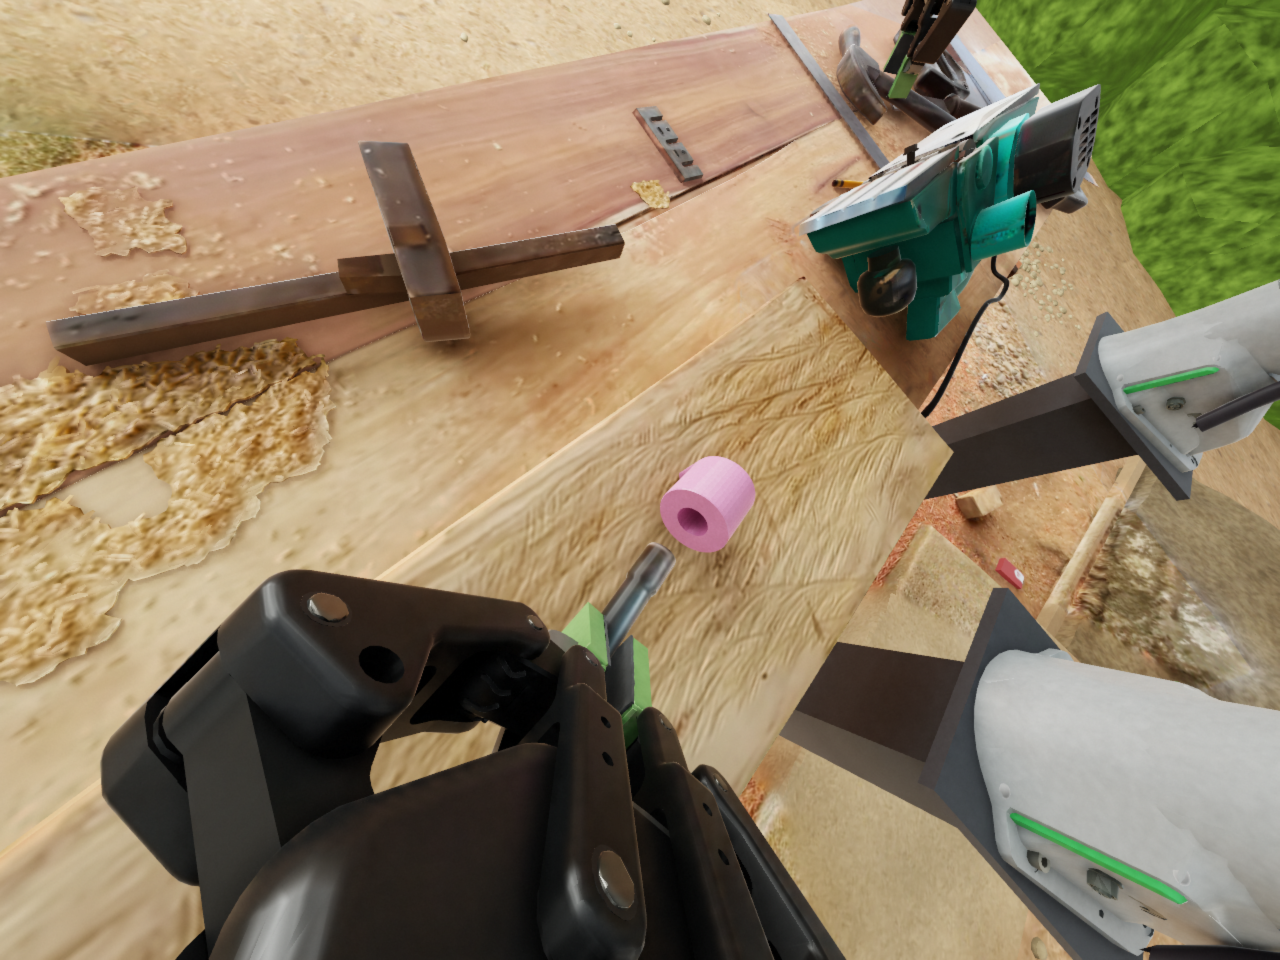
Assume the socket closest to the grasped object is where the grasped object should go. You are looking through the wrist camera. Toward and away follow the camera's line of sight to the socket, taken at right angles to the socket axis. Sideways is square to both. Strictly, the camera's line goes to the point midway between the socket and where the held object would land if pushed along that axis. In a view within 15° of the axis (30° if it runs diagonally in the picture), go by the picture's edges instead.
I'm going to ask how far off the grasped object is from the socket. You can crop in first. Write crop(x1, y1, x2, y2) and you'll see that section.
crop(540, 440, 750, 650)
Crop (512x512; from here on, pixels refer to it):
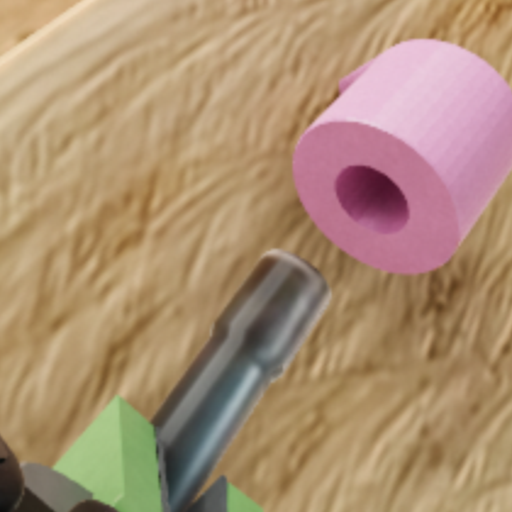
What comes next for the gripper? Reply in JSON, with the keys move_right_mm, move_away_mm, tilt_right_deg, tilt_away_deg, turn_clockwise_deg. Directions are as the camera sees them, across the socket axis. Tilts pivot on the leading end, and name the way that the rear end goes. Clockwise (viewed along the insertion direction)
{"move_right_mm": 1.4, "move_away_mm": -8.5, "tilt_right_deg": -5, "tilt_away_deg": -9, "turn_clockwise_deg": 0}
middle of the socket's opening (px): [371, 199]
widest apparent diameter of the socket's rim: 85 px
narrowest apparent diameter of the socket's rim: 55 px
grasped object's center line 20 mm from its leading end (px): [236, 364]
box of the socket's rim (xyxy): [335, 164, 409, 233]
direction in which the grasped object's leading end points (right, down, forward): [0.54, -0.64, 0.54]
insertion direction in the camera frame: [0.57, -0.51, 0.65]
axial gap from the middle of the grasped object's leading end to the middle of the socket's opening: 17.7 mm
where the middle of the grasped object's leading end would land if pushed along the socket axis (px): [346, 217]
